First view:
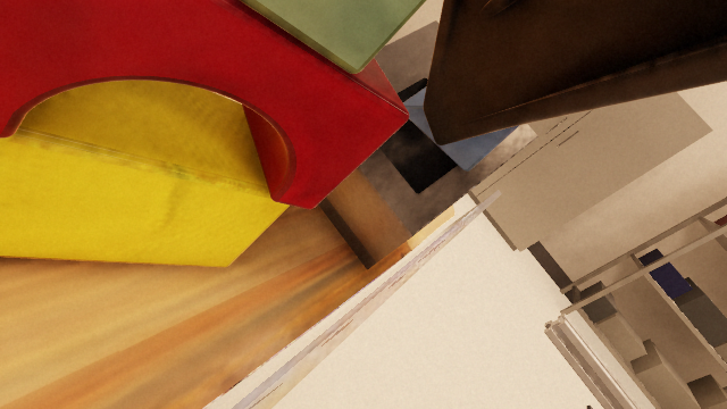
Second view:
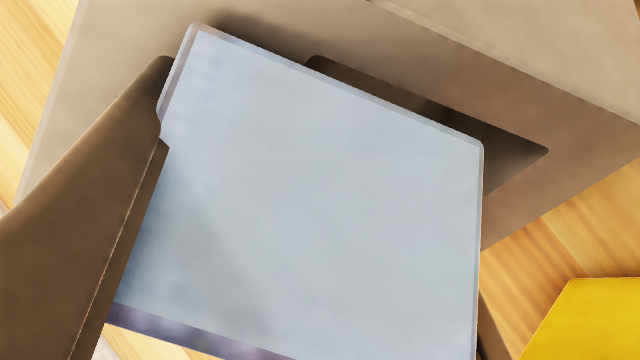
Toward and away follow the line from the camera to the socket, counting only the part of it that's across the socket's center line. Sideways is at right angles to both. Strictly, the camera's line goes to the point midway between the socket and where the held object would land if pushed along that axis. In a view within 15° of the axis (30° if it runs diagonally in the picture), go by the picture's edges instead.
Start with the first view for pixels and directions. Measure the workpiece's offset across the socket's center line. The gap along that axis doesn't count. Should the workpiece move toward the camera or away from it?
toward

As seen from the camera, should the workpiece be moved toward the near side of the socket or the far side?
near

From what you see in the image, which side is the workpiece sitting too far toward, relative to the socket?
The right

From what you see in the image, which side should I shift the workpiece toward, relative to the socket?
The left

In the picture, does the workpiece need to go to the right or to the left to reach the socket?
It needs to go to the left.

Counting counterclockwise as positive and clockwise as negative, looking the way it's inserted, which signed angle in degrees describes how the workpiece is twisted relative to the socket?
6°

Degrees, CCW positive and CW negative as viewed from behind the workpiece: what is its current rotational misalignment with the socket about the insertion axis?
6°

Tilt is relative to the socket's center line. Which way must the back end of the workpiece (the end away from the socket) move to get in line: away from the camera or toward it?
Toward it

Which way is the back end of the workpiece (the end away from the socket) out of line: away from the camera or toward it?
Away from the camera
